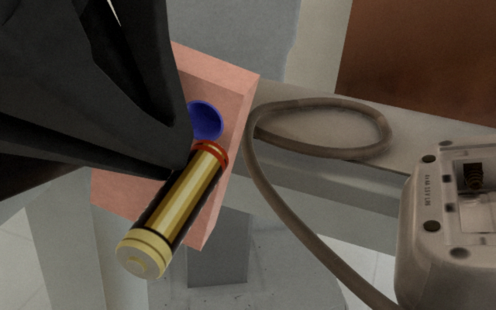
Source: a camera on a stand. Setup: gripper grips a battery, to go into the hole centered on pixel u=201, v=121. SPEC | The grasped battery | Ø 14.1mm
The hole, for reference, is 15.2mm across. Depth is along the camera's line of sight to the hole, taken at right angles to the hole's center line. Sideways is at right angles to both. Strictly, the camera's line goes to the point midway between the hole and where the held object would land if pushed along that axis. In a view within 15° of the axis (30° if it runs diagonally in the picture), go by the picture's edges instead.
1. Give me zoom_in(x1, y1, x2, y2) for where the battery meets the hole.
zoom_in(110, 20, 370, 280)
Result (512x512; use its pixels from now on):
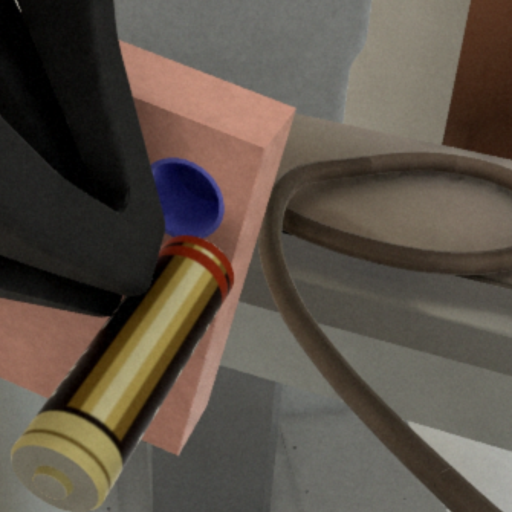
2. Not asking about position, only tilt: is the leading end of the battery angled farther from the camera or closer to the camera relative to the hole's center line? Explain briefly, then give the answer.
If it were straight, the battery would be seen about 39° from end-on
It's seen about 45° from end-on
Its back end leans 45 - 39 = 6° farther from the camera, so its leading end points closer to the camera
Answer: Closer
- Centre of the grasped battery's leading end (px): (198, 266)
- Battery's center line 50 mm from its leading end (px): (50, 486)
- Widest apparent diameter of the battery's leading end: 81 px
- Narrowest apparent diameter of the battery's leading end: 57 px
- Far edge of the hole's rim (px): (161, 225)
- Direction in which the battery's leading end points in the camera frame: [0.33, -0.59, 0.74]
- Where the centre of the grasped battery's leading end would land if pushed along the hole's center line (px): (224, 230)
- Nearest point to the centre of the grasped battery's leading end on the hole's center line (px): (151, 233)
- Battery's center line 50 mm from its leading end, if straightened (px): (54, 462)
